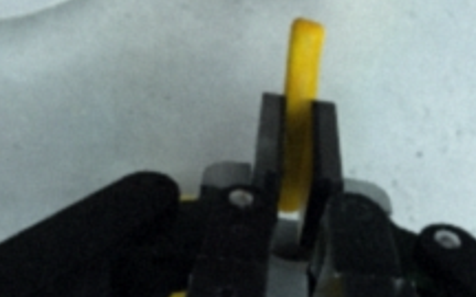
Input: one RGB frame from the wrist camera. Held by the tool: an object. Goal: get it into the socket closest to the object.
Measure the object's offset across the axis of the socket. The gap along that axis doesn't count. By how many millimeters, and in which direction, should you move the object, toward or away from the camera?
2 mm toward the camera
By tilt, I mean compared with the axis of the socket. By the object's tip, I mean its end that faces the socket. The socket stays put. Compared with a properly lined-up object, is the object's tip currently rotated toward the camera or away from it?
The tip is rotated 9° toward the camera.
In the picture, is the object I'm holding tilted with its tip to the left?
No
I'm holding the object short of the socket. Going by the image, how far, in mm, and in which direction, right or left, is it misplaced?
5 mm, left
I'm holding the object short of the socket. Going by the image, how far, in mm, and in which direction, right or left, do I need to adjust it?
5 mm, right
